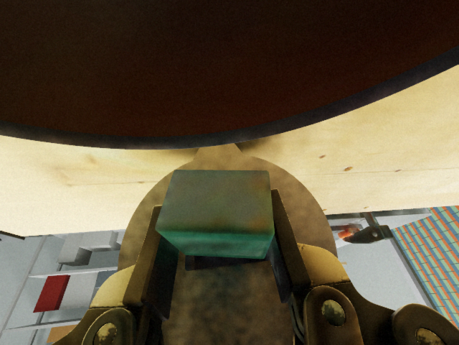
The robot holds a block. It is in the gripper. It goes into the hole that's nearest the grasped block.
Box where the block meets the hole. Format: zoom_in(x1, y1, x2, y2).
zoom_in(130, 140, 310, 320)
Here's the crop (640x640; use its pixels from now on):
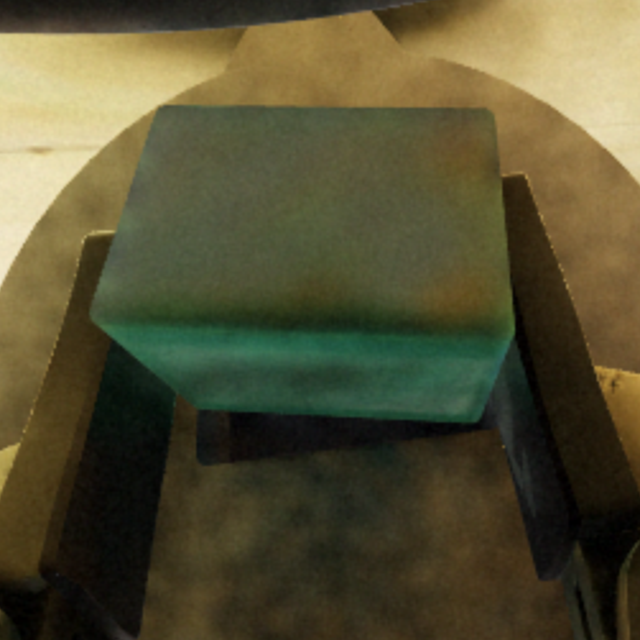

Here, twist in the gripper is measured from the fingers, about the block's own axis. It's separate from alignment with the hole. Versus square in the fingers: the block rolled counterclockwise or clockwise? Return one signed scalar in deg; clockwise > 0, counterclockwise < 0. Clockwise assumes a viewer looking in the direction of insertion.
9

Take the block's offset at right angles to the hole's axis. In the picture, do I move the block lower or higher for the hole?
Move it lower in the picture.

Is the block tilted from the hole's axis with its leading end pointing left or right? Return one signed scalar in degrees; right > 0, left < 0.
1

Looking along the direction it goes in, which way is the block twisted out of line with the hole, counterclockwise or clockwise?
It's twisted 10° clockwise out of line.

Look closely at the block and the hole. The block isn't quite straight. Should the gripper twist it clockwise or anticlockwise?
anticlockwise

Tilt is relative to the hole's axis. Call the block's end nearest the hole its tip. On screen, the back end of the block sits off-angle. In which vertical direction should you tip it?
Down

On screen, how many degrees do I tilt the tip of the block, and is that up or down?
4°, up

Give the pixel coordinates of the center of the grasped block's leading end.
[340, 324]

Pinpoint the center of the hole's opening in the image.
[340, 338]

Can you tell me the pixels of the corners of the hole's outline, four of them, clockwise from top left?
[201, 263], [461, 231], [503, 427], [195, 467]

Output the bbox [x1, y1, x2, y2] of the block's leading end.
[192, 241, 480, 426]

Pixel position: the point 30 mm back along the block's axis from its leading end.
[319, 231]

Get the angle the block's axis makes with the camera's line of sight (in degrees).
20°

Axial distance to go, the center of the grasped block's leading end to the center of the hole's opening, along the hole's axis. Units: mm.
Hard to tell from nearly end-on: probably 0 to 11 mm. A look from the side would help.

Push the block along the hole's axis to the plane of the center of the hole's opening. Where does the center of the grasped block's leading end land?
[342, 332]
